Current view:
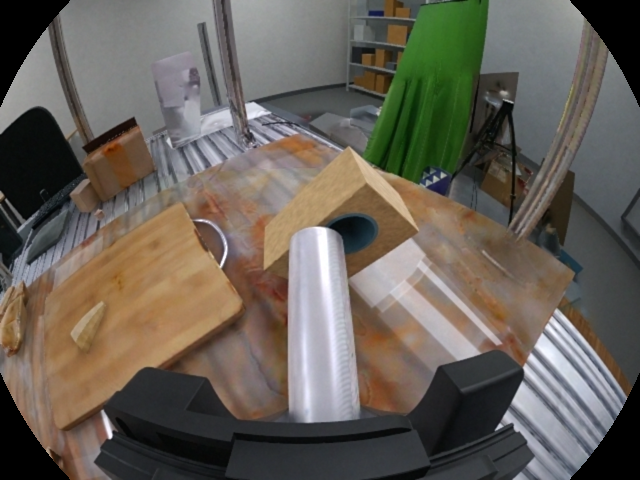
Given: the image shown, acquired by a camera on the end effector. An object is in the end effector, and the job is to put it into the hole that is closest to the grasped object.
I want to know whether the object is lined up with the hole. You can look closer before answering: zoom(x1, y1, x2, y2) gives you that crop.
zoom(180, 120, 510, 450)
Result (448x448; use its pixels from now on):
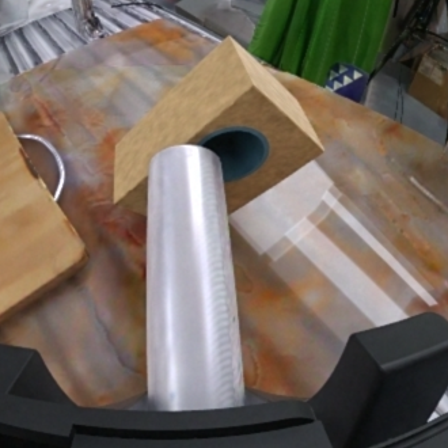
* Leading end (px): (184, 166)
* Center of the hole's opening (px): (230, 156)
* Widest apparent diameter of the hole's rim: 71 px
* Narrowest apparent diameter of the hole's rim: 46 px
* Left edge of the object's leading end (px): (150, 171)
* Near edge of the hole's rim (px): (226, 131)
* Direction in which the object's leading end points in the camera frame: [-0.05, -0.81, 0.58]
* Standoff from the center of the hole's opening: 3.9 mm
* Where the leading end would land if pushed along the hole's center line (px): (184, 161)

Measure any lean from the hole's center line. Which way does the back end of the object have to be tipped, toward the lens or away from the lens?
Toward the lens

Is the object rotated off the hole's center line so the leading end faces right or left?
Right

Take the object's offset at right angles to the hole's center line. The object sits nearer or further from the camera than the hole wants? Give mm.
Nearer, 5.2 mm.
